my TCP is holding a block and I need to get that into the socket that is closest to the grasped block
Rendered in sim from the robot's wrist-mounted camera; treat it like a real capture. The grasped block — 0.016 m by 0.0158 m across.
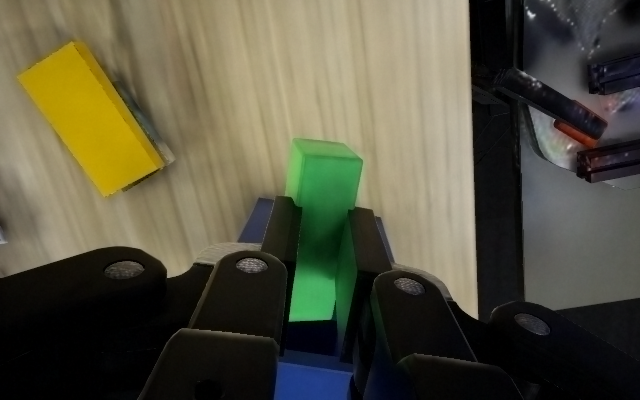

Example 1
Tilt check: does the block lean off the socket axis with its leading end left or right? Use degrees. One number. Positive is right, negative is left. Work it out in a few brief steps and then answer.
Leading end at (300, 306)
30 mm back along its center line: (315, 214)
If it were straight, that would be at (316, 214)
The difference has a component of 0.6 px left
At about 3.63 px/mm, that's 0.6 / 3.63 = 0.2 mm
Its back end leans asin(0.2 / 30) = 0° that way
=> 0
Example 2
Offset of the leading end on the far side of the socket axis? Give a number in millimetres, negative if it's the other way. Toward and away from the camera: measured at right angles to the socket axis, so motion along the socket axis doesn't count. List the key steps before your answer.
Leading end at (300, 306), socket at (314, 334)
Gap along the axis ≈ 8.0 mm
Pushed straight in, it lands at (296, 327)
Its miss has a component of 3.0 px to the far side
Scale that way ≈ 2.11 px/mm
Offset = 3.0 / 2.11 = 1.4 mm
=> 1.4
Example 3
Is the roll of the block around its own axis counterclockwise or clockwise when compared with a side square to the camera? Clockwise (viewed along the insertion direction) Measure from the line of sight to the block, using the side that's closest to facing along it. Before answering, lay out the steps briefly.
Across its leading end, its midline runs from (274, 306) to (325, 305)
Square to the camera, that would run from (274, 301) to (326, 310)
So it's rolled about 17° counterclockwise
=> counterclockwise
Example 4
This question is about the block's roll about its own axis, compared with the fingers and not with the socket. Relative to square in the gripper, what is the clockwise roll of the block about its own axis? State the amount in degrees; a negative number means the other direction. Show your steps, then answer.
Across its leading end, its midline runs from (274, 306) to (325, 305)
Square in the fingers, that would run from (274, 302) to (326, 309)
So it's rolled about 14° counterclockwise
=> -14
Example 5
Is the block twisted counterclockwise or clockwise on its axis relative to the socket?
counterclockwise
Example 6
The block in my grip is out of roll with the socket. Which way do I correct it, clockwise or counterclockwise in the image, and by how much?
Clockwise, by 16°.
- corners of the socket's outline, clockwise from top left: (289, 313), (341, 321), (342, 357), (284, 349)
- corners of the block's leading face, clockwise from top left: (270, 291), (319, 291), (332, 322), (278, 323)
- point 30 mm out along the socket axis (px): (331, 246)
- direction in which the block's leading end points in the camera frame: [-0.16, 0.93, 0.33]
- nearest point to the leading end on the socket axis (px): (318, 312)
